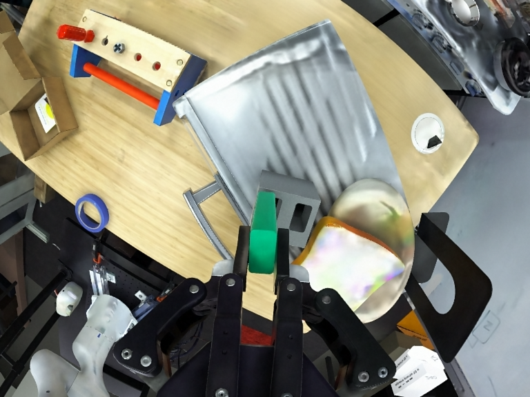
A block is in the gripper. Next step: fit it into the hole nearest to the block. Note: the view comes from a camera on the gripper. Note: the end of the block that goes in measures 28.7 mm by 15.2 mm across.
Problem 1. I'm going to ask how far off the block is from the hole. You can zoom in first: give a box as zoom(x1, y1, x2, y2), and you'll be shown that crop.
zoom(190, 160, 360, 330)
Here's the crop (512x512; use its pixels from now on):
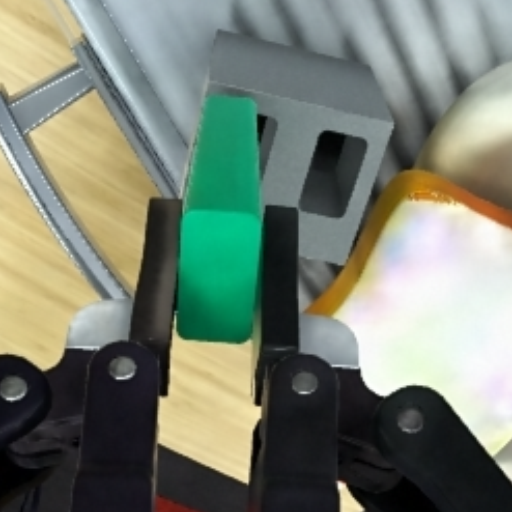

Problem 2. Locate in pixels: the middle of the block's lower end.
(227, 142)

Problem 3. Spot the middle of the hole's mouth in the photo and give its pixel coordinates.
(243, 155)

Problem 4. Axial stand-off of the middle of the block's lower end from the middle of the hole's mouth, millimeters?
8.0 mm

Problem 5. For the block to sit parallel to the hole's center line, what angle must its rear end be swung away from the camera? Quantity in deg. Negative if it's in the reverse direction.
7

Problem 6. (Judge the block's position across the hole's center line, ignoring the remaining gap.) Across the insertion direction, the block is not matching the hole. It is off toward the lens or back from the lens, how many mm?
Toward the lens, 7.7 mm.

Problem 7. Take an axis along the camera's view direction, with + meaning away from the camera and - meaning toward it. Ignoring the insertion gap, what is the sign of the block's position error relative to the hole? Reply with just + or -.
-

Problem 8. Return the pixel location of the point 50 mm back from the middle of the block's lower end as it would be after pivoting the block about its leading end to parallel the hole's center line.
(220, 227)

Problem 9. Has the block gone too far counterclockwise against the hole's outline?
Yes

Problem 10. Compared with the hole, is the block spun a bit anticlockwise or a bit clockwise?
anticlockwise

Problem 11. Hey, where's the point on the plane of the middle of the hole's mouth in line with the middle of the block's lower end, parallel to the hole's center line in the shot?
(228, 132)

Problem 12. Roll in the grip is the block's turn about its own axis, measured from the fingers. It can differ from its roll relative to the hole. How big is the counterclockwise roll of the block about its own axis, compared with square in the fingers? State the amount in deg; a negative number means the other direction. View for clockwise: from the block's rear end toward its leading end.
1

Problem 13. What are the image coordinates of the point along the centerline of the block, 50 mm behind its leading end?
(222, 204)

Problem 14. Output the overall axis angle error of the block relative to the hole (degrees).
7 degrees
